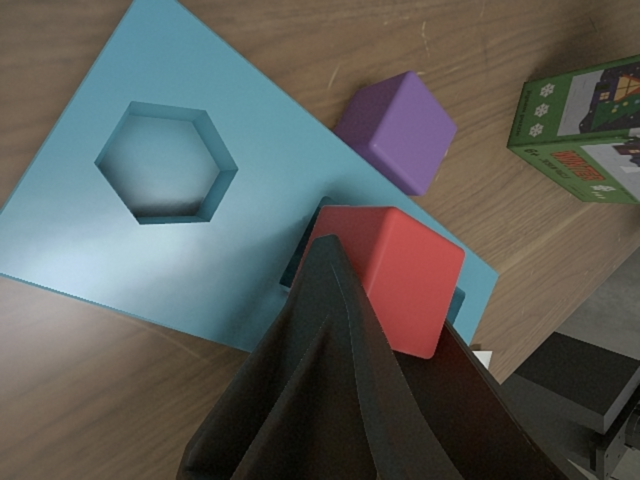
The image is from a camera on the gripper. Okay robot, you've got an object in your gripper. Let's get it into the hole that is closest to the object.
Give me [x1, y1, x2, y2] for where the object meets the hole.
[230, 150, 480, 400]
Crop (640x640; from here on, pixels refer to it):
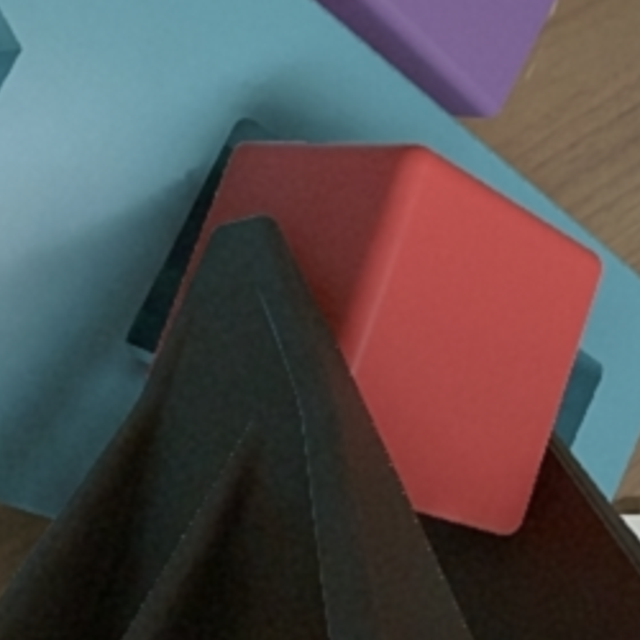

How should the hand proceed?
Tilt the object's back end 3° toward the bottom of the picture, pivoting on its leading end. Roll it 5° clockwise, as seen from its back end. Shift the object 2.5 mm toward the top of the picture. Then push it straight in.

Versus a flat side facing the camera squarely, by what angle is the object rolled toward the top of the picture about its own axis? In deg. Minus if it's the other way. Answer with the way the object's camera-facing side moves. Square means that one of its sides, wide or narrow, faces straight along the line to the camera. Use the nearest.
6

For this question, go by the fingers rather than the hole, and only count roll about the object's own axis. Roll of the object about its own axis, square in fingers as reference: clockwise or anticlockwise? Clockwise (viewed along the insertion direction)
Anticlockwise
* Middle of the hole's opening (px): (276, 282)
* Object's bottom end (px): (283, 301)
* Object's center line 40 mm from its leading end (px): (468, 354)
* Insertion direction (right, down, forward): [-0.52, -0.15, 0.84]
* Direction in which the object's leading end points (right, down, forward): [-0.53, -0.10, 0.84]
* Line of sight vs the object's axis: 37°
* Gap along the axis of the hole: 3.8 mm
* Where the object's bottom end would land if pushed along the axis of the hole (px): (271, 296)
